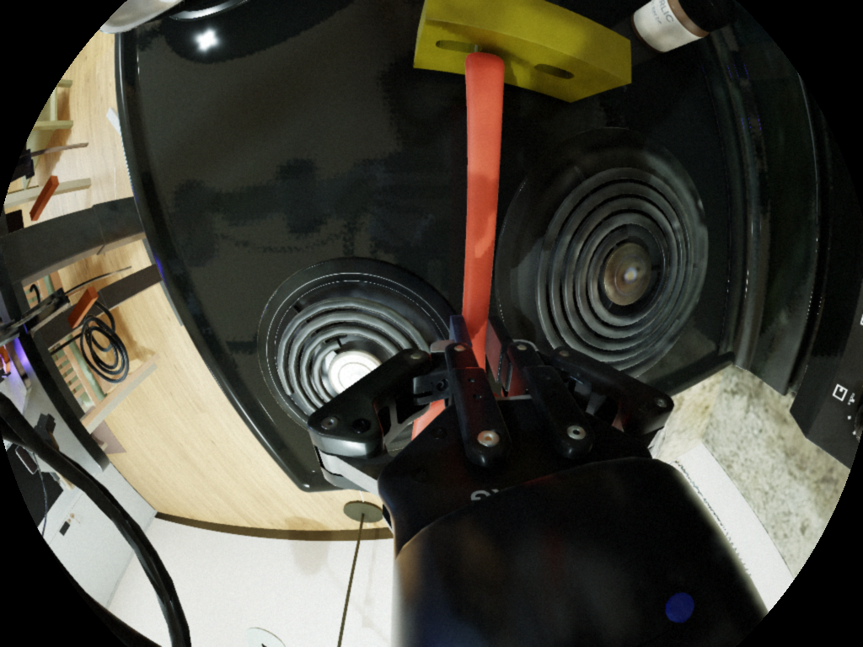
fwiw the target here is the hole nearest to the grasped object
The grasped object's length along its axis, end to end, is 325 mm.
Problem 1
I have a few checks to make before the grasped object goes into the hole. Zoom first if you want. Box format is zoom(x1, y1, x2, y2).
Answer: zoom(390, 0, 570, 180)
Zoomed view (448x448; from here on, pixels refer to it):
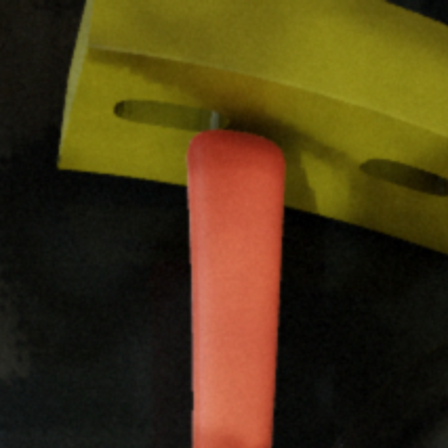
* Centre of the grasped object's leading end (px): (236, 135)
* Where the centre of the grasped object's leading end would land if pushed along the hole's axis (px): (237, 121)
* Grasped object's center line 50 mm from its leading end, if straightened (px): (216, 349)

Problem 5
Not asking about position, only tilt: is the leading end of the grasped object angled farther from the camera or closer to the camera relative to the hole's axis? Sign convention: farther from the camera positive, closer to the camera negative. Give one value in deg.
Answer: 0

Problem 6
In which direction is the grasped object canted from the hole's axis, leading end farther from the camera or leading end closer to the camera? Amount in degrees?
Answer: 0 deg

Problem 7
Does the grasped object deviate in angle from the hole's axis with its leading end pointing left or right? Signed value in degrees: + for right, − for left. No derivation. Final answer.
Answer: -4
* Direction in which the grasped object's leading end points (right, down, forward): [0.02, -0.91, -0.40]
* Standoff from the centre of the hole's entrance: 3.8 mm
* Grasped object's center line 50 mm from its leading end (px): (234, 350)
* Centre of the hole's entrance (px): (171, 116)
